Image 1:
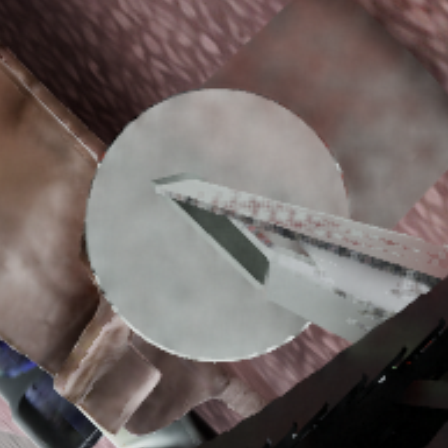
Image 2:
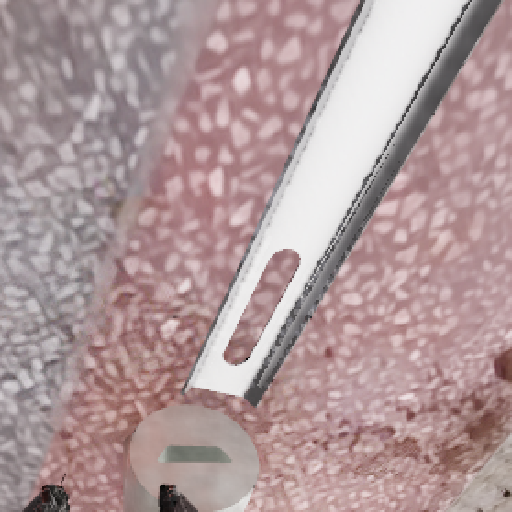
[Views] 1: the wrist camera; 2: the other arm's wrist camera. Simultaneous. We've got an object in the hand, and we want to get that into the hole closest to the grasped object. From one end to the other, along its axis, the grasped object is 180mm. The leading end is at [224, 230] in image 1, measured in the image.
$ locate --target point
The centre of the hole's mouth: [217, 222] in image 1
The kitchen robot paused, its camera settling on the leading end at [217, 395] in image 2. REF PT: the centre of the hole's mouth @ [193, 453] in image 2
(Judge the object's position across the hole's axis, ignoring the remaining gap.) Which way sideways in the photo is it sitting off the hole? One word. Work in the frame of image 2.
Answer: right

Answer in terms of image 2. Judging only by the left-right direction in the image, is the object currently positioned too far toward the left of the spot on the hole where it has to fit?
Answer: No

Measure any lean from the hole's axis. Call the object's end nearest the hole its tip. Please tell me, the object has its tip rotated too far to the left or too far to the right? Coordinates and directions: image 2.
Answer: Too far to the left.

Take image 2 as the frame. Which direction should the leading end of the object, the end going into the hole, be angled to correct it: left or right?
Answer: right

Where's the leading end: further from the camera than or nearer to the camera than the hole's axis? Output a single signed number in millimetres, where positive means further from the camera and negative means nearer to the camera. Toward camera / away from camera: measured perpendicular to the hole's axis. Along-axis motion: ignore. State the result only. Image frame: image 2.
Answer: 1

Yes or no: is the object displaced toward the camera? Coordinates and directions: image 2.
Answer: No

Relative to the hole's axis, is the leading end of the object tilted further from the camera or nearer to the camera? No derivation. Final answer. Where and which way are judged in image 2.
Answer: Nearer
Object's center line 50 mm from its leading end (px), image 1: [307, 263]
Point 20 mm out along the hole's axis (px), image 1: [210, 219]
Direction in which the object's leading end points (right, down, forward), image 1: [-0.17, 0.14, 0.97]
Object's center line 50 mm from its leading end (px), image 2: [310, 218]
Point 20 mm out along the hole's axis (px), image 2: [204, 411]
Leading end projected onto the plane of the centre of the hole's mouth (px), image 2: [202, 452]
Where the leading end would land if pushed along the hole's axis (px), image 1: [232, 232]

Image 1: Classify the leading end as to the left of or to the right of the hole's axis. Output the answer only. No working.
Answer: Right

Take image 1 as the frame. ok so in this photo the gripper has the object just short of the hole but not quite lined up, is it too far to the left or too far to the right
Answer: too far to the right
